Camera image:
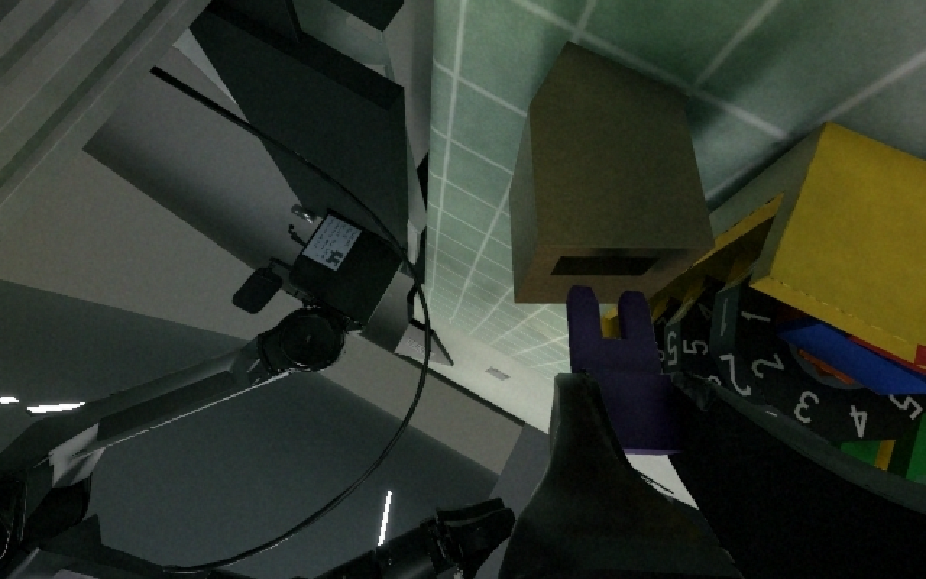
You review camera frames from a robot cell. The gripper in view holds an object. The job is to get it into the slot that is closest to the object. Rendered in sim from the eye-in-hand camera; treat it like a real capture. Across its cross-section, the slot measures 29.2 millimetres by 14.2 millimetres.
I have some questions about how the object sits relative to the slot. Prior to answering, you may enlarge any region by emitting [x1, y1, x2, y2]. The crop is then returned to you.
[490, 230, 760, 500]
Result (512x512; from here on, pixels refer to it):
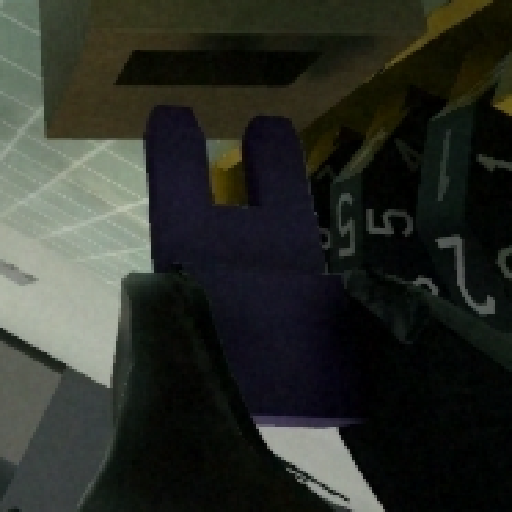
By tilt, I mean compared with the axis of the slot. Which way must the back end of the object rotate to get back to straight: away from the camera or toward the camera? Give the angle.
Away from the camera, 6°
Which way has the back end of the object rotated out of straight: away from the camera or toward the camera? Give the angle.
Toward the camera, 6°
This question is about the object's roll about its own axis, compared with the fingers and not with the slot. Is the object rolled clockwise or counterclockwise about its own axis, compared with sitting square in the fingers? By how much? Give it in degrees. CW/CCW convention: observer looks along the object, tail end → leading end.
9 degrees clockwise
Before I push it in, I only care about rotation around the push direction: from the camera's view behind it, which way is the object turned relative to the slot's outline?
Clockwise
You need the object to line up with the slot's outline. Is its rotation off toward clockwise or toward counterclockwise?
It's off toward clockwise.
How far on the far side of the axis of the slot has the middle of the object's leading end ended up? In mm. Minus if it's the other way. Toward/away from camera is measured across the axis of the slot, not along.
6.4
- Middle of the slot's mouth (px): [214, 69]
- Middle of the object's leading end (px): [219, 113]
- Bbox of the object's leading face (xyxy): [145, 100, 294, 126]
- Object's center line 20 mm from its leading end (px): [235, 232]
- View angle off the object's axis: 65 degrees
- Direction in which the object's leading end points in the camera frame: [0.03, -0.90, 0.44]
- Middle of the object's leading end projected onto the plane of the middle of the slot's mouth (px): [216, 83]
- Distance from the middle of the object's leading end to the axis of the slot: 6.4 mm
